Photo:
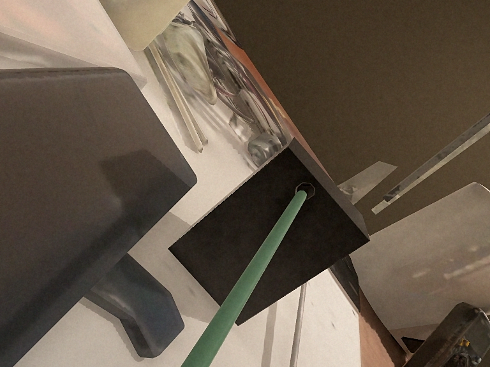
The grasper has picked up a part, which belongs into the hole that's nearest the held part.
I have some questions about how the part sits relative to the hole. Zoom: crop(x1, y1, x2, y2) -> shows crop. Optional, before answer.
crop(250, 150, 350, 250)
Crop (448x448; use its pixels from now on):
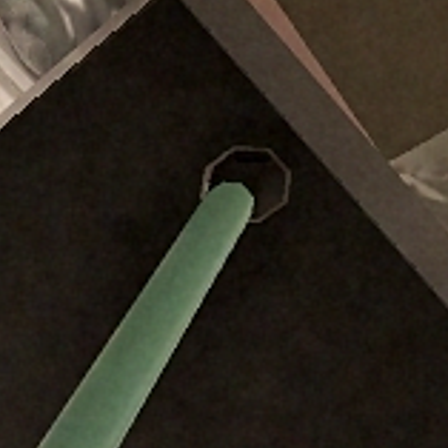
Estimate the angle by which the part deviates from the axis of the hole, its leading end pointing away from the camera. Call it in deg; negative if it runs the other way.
-9
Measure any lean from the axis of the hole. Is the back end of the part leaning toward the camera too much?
No
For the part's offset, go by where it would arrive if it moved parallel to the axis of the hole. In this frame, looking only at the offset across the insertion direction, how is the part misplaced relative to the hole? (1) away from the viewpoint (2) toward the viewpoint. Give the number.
1
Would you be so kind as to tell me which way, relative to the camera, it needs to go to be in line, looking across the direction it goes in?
Toward the camera
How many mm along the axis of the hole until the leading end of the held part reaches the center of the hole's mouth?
3.6 mm
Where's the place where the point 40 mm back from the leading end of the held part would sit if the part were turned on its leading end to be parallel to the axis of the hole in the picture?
(193, 356)
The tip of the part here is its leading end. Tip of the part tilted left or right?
Right
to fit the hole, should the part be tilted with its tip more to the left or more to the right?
left
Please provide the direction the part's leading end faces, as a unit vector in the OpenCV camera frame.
[0.39, -0.36, 0.85]
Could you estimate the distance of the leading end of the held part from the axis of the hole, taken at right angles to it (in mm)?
1.7 mm
